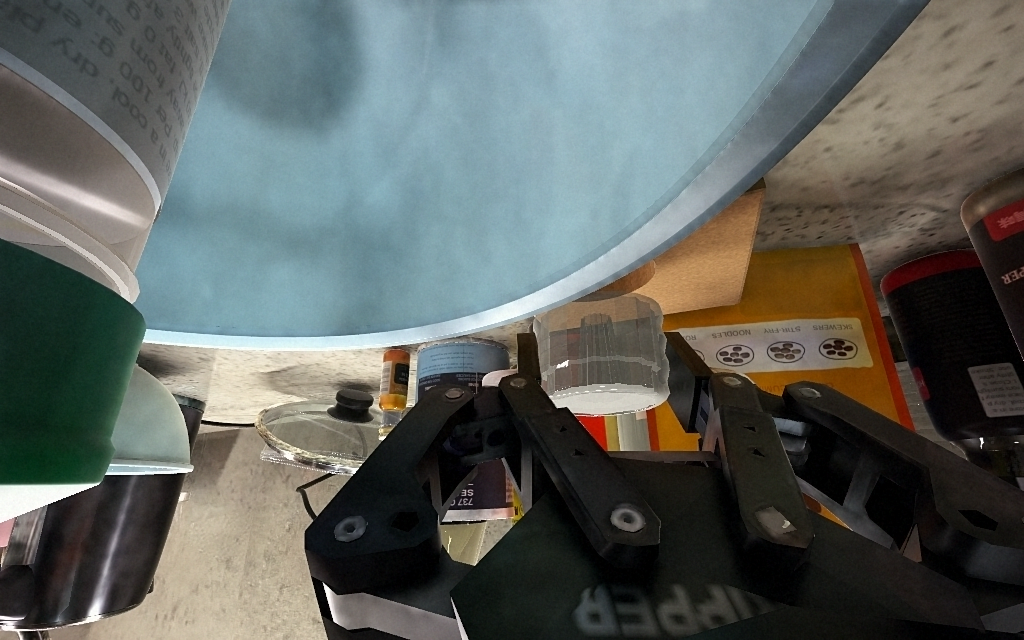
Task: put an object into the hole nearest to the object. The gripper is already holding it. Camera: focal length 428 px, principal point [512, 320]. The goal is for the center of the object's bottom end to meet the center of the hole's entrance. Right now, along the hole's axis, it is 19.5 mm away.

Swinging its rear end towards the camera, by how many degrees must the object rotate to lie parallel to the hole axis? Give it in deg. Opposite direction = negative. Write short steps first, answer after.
If it were straight, the object would be seen about 69° from end-on
It's seen about 67° from end-on
Its rear end leans 69 - 67 = 2° towards the camera, so its leading end points away from the camera
=> -2

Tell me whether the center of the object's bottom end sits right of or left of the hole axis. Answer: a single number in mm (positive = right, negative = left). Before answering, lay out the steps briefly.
Leading end at [596, 318], hole at [592, 277]
Gap along the axis ≈ 19.5 mm
Pushed straight in, it lands at [591, 274]
Its miss has a component of 0.0 px left
Scale that way ≈ 2.43 px/mm
Offset = 0.0 / 2.43 = 0.0 mm
=> 0.0

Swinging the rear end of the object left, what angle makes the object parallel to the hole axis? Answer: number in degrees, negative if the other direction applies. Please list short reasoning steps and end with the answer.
Leading end at [596, 318]
30 mm back along its center line: [602, 392]
If it were straight, that would be at [603, 392]
The difference has a component of 1.1 px left
At about 2.73 px/mm, that's 1.1 / 2.73 = 0.4 mm
Its rear end leans asin(0.4 / 30) = 1° that way, so its leading end points right
=> -1

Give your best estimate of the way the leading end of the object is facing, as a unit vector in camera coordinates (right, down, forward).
[0.00, -0.92, 0.40]
